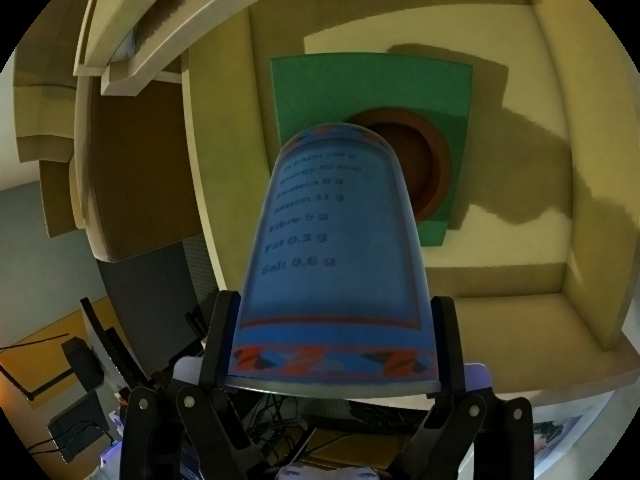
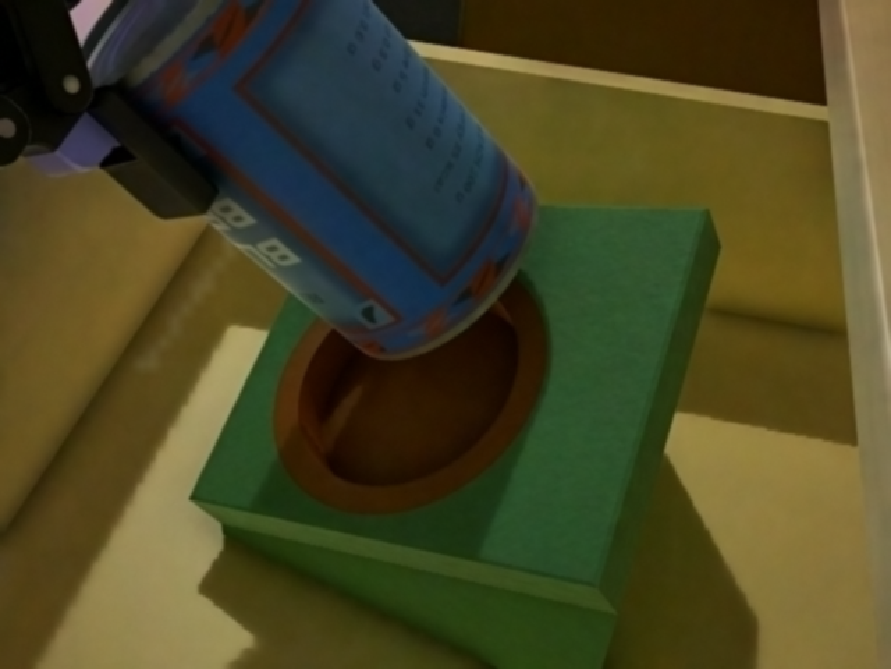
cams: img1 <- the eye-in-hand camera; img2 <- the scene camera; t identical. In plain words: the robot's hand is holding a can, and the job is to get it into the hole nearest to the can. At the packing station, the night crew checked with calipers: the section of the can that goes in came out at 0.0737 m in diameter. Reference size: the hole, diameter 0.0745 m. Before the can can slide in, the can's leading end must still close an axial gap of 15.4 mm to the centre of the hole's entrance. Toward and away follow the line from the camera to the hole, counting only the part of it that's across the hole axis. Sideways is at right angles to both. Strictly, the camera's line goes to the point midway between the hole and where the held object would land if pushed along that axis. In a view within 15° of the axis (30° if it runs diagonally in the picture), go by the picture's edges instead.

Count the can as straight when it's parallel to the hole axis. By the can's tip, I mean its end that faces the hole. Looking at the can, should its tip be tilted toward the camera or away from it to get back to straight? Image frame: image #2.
away
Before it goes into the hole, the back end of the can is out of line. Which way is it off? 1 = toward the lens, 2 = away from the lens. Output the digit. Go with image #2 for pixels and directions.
2
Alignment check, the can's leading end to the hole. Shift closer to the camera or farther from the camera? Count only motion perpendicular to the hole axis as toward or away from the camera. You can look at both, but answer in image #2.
Closer
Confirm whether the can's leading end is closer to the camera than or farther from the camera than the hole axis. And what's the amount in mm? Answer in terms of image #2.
15.8 mm farther
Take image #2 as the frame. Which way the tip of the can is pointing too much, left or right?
It points too much to the right.
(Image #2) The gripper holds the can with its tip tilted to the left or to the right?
The tip is tilted to the right.
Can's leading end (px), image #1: (337, 177)
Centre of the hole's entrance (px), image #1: (388, 177)
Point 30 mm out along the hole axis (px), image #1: (397, 199)
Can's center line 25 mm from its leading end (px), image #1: (337, 208)
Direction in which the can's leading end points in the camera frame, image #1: [0.05, -0.81, 0.58]
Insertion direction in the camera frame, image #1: [0.05, -0.61, 0.79]
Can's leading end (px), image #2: (440, 260)
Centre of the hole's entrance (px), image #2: (404, 376)
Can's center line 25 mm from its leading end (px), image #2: (388, 210)
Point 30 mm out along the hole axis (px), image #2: (360, 322)
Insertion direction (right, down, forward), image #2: [0.39, 0.54, 0.75]
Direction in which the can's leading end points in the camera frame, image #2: [0.61, 0.56, 0.56]
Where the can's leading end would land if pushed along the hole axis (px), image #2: (459, 289)
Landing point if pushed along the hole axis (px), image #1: (337, 168)
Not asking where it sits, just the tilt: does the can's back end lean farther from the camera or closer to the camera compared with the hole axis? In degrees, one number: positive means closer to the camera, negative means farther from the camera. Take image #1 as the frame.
-16
